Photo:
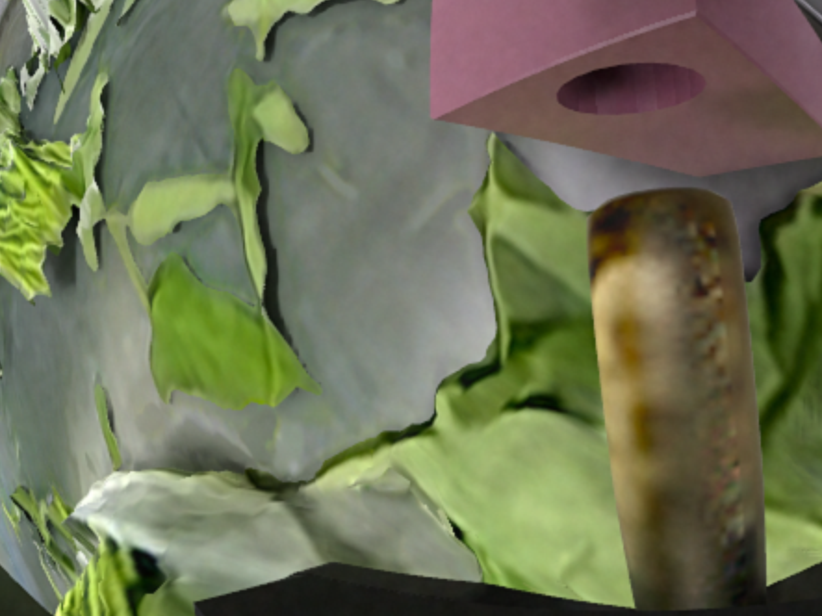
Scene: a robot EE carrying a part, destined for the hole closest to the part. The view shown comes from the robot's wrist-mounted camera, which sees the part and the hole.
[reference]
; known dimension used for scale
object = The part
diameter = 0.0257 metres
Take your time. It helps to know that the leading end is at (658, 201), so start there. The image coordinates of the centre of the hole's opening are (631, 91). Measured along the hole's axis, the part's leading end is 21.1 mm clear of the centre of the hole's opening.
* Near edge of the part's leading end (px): (658, 185)
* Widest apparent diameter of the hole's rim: 150 px
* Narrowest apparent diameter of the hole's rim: 50 px
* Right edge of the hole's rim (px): (706, 85)
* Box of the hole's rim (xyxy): [556, 63, 705, 114]
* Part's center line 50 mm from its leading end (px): (689, 490)
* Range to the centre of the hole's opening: 9.9 cm
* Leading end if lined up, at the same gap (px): (642, 205)

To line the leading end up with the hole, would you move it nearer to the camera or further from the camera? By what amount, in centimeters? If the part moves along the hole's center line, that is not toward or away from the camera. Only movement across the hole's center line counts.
Further, 0.2 cm

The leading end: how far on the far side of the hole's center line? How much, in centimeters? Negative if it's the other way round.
-0.2

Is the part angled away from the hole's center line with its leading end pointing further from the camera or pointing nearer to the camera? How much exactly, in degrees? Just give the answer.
Further, 5 deg

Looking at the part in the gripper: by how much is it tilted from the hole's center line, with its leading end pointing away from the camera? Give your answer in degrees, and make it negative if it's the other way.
5
